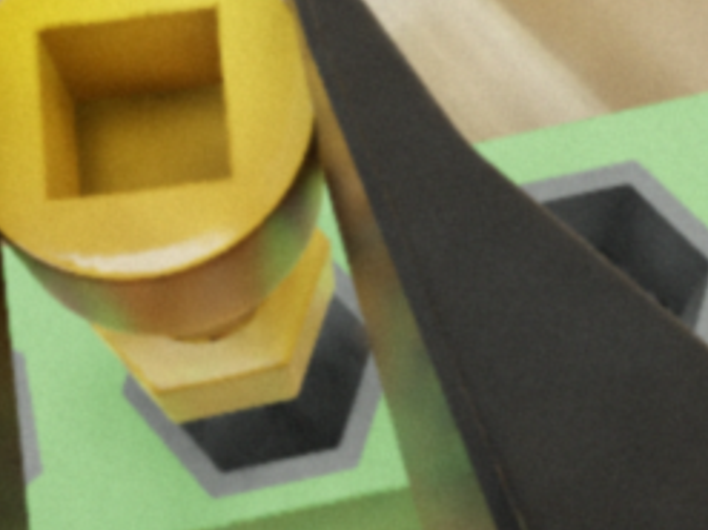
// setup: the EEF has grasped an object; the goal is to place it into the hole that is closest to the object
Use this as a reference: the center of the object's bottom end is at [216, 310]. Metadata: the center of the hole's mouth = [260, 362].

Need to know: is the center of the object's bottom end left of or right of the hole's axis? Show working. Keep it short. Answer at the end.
Leading end at [216, 310], hole at [260, 362]
Gap along the axis ≈ 22.4 mm
Pushed straight in, it lands at [234, 358]
Its miss has a component of 22.8 px left
Scale that way ≈ 7.53 px/mm
Offset = 22.8 / 7.53 = 3.0 mm
So: Left

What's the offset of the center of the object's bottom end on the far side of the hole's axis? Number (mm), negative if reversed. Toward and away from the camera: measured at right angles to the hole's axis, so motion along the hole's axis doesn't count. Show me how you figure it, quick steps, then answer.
Leading end at [216, 310], hole at [260, 362]
Gap along the axis ≈ 22.4 mm
Pushed straight in, it lands at [234, 358]
Its miss has a component of 12.7 px away from the camera
Scale that way ≈ 7.26 px/mm
Offset = 12.7 / 7.26 = 1.7 mm
So: 1.7

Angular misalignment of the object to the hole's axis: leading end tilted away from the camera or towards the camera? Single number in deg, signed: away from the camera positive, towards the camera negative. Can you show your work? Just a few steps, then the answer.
If it were straight, the object would be seen about 18° from end-on
It's seen about 15° from end-on
Its upper end leans 18 - 15 = 3° towards the camera, so its leading end points away from the camera
So: 3
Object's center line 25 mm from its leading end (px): [192, 251]
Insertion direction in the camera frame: [0.09, 0.29, 0.95]
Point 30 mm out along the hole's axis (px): [238, 295]
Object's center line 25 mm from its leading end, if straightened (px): [189, 241]
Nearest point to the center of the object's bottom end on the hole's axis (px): [244, 314]
